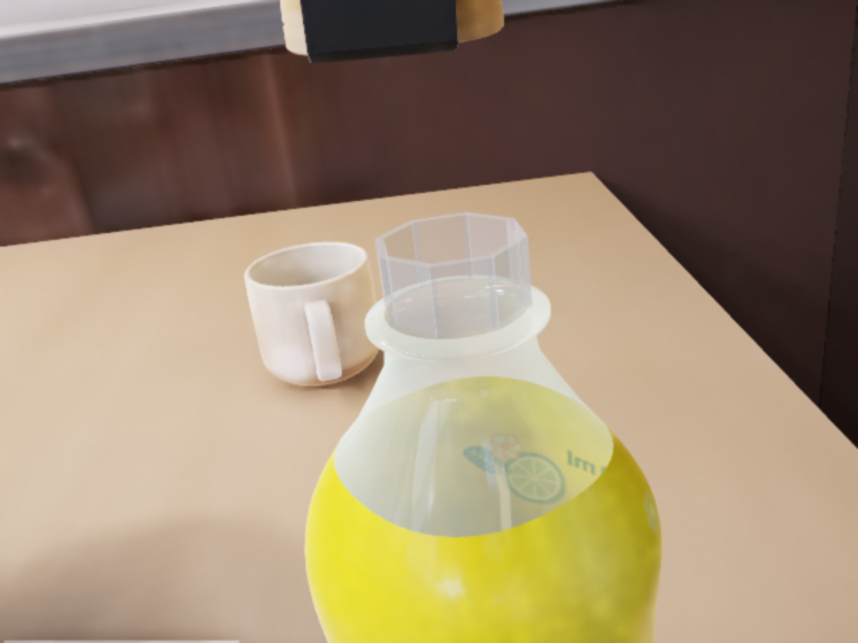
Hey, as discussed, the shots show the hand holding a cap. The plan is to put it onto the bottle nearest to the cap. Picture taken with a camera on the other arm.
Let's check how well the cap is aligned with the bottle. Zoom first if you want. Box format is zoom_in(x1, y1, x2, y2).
zoom_in(210, 0, 590, 380)
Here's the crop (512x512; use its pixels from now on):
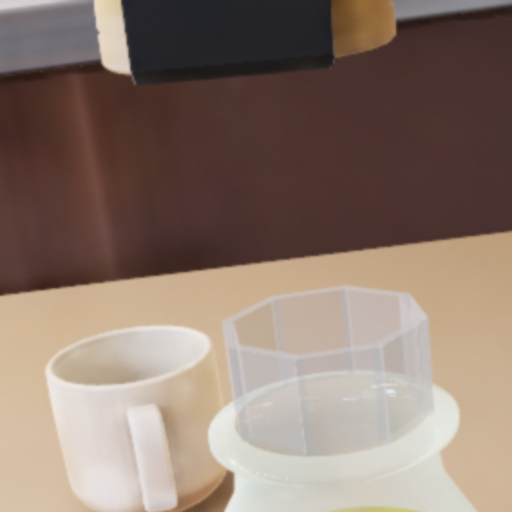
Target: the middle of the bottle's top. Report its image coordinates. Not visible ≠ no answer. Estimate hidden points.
(322, 319)
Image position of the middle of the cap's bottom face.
(249, 51)
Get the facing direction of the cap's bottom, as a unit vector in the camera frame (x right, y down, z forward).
[0.09, 0.90, 0.42]
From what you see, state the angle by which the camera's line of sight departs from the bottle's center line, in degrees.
71°
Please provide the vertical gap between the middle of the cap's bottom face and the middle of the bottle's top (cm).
3.3 cm
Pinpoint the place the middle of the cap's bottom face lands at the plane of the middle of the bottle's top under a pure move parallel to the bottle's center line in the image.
(284, 334)
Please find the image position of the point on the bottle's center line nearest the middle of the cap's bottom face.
(293, 42)
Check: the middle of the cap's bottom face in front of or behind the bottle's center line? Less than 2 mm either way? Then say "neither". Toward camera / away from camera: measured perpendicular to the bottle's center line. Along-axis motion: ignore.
In front
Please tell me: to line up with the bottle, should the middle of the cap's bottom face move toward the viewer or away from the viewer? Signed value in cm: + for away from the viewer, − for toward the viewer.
0.4
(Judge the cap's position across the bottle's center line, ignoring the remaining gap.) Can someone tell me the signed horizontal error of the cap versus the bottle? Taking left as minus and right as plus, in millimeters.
-5 mm
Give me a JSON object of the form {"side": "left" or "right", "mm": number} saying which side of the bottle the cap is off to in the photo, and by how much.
{"side": "left", "mm": 5}
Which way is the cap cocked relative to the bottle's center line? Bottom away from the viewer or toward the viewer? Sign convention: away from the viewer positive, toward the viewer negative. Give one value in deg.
0
